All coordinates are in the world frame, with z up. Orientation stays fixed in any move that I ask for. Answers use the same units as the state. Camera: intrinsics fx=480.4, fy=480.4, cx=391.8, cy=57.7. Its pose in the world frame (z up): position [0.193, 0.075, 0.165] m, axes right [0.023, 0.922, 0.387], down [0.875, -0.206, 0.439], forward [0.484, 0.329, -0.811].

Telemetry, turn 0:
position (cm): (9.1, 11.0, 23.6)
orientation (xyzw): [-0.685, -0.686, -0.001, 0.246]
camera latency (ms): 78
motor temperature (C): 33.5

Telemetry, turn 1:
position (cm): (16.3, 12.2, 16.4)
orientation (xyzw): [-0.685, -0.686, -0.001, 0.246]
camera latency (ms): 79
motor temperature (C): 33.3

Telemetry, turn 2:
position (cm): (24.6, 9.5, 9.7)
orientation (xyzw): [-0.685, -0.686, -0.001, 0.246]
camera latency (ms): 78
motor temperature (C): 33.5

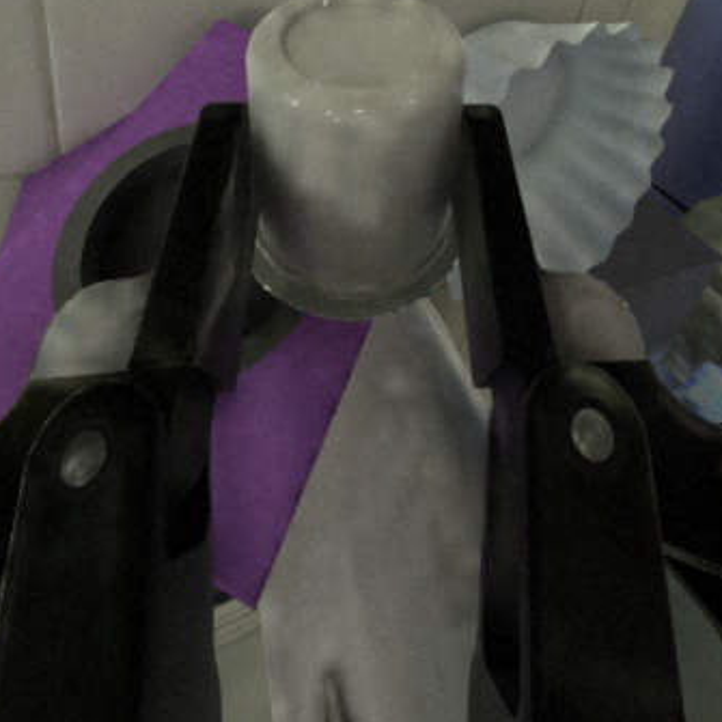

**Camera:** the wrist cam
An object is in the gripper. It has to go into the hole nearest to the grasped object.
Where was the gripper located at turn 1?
(16.3, 12.2, 16.4)
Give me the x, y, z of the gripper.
(24.6, 9.5, 9.7)
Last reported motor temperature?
33.5 C
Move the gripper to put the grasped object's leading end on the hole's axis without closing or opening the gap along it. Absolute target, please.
(24.2, 6.1, 8.8)
